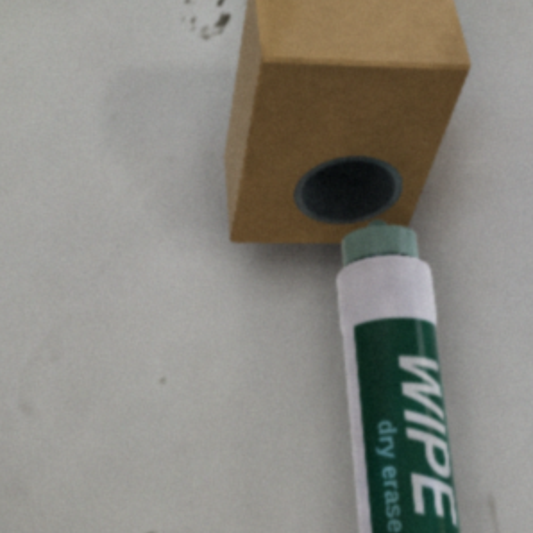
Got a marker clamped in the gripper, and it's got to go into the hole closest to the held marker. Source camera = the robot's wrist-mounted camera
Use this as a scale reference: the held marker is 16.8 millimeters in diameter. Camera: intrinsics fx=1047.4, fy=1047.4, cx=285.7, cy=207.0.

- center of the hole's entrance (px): (348, 191)
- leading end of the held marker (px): (376, 220)
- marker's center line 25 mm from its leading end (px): (390, 352)
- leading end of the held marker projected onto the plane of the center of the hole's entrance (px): (373, 199)
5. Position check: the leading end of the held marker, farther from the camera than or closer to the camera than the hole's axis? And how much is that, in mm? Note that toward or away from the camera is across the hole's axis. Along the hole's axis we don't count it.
3.7 mm farther
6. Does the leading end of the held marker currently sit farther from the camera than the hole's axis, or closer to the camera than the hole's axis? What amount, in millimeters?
3.7 mm farther
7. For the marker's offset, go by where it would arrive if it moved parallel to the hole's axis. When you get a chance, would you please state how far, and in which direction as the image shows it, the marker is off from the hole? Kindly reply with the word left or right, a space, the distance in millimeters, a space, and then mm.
right 4.2 mm
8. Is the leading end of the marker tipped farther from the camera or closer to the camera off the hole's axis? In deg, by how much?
12° closer
